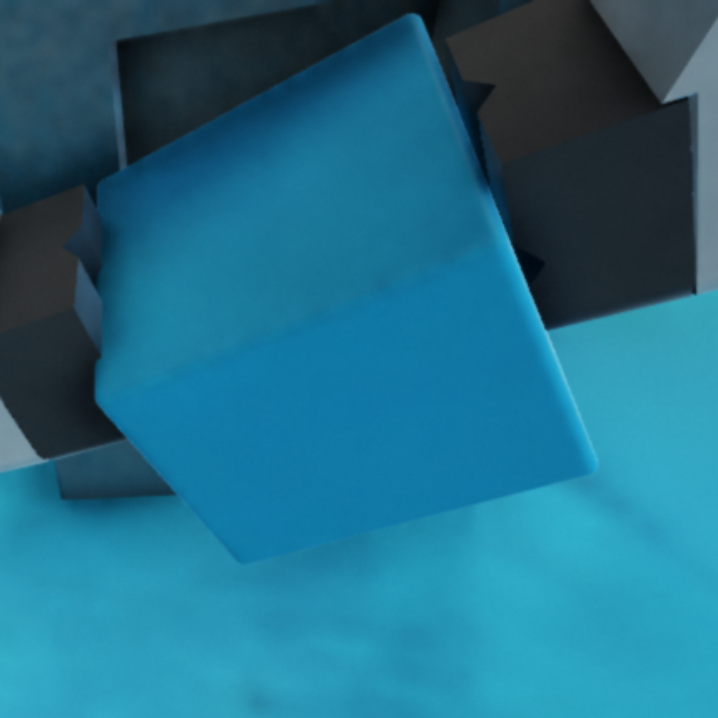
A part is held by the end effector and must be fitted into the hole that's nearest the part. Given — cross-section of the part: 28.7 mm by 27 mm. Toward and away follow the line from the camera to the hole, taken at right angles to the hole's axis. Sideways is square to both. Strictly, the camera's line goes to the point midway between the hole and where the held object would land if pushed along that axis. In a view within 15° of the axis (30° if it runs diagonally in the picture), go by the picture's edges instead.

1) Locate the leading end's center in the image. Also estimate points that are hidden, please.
(299, 208)

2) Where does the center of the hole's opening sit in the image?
(287, 157)

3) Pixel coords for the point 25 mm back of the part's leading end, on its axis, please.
(337, 403)

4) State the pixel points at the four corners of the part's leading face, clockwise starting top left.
(93, 180), (415, 4), (509, 236), (218, 352)

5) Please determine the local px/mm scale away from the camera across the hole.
8.5

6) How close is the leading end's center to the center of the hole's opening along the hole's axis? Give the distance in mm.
5.7 mm

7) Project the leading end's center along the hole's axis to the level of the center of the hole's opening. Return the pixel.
(293, 172)

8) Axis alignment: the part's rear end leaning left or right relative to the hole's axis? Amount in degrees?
0 deg

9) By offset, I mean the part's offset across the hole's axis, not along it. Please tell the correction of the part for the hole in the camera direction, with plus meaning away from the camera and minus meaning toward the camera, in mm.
-1.9 mm

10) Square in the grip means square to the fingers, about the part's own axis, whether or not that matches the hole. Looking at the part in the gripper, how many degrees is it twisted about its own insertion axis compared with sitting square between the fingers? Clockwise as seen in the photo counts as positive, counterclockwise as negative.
-8°

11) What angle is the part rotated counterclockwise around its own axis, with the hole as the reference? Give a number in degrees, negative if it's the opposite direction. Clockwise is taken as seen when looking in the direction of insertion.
25

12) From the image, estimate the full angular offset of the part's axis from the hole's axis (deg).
1 deg
